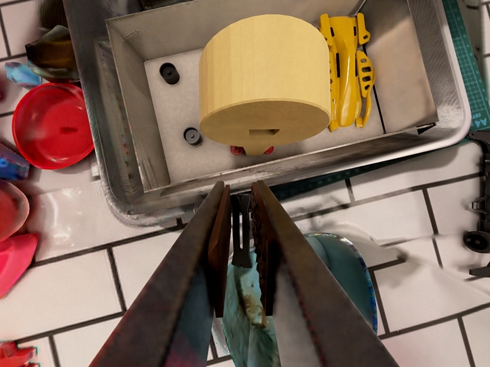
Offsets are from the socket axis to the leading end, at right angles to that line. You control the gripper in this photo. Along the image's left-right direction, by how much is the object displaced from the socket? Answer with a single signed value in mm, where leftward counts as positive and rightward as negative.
+13 mm
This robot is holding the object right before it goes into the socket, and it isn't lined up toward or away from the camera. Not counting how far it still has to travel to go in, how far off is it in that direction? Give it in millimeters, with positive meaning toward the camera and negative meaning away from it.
+3 mm
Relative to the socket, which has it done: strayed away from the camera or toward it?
toward
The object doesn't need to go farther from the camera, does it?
Yes, it does.
